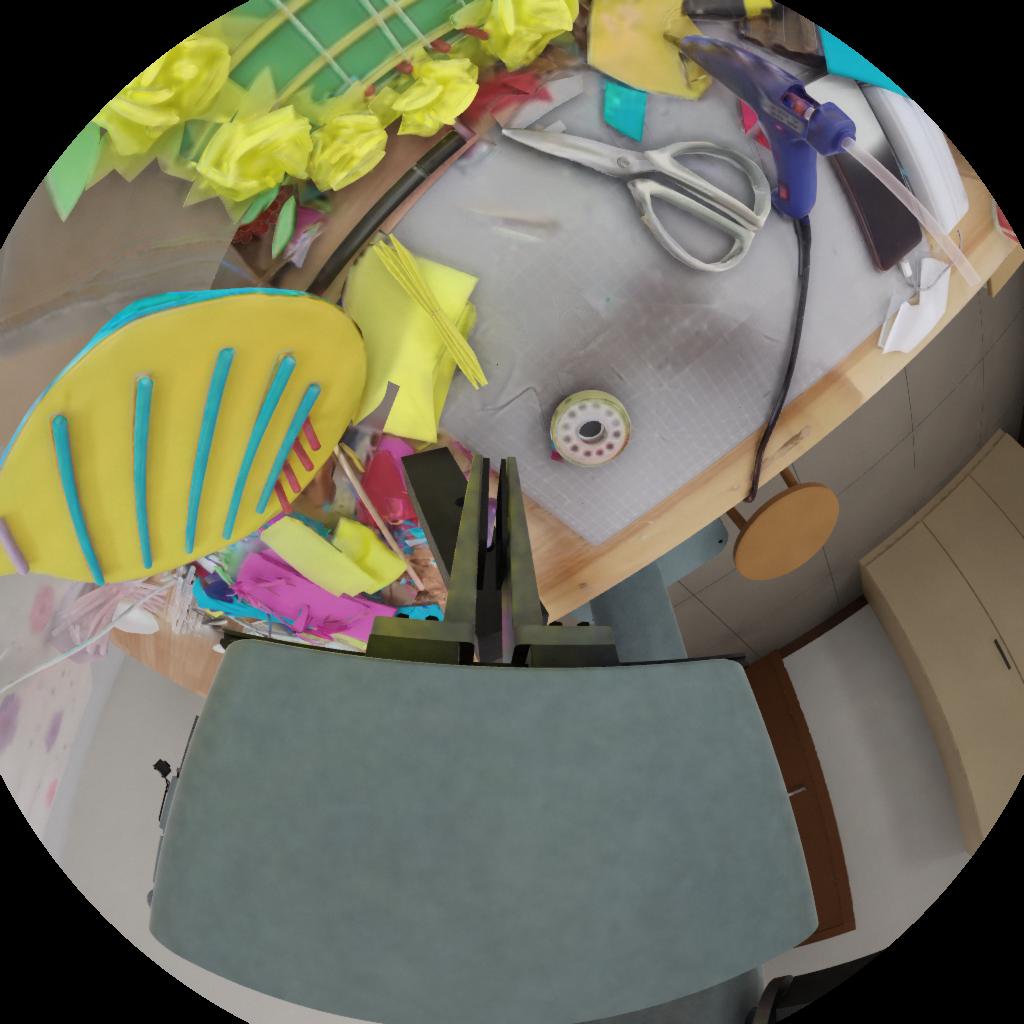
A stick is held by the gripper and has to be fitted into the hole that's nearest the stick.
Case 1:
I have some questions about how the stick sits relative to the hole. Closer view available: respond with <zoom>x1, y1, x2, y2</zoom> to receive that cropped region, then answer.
<zoom>430, 490, 530, 590</zoom>
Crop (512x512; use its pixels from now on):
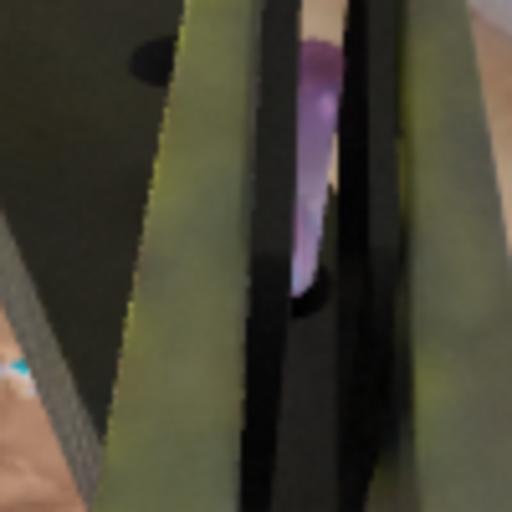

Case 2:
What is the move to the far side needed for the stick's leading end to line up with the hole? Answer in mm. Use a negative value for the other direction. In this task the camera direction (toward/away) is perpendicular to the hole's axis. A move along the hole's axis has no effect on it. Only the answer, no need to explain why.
1.5

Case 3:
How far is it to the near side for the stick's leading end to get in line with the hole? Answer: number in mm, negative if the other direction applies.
-1.5

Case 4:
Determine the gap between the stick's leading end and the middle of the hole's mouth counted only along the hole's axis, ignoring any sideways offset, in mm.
3.4 mm

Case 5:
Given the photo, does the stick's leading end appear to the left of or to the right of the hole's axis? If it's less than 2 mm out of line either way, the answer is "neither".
neither

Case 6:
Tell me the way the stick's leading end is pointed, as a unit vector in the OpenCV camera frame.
[-0.11, 0.54, 0.84]

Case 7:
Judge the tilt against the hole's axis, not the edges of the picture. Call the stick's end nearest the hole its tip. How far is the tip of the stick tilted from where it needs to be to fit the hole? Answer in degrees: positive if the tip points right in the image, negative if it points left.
-4°

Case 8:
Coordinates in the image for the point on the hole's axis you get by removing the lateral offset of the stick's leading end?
x=290, y=265

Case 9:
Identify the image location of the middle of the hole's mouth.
x=291, y=288

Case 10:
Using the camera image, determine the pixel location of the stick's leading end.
x=286, y=275

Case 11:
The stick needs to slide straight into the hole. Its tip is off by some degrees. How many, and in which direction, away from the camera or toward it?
17 degrees, away from the camera.

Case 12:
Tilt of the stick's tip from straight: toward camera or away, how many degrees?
Away, 17°

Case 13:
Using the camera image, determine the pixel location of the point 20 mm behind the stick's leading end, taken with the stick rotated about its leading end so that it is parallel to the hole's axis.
x=282, y=132

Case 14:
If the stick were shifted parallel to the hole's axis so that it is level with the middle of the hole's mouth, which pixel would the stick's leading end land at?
x=287, y=298
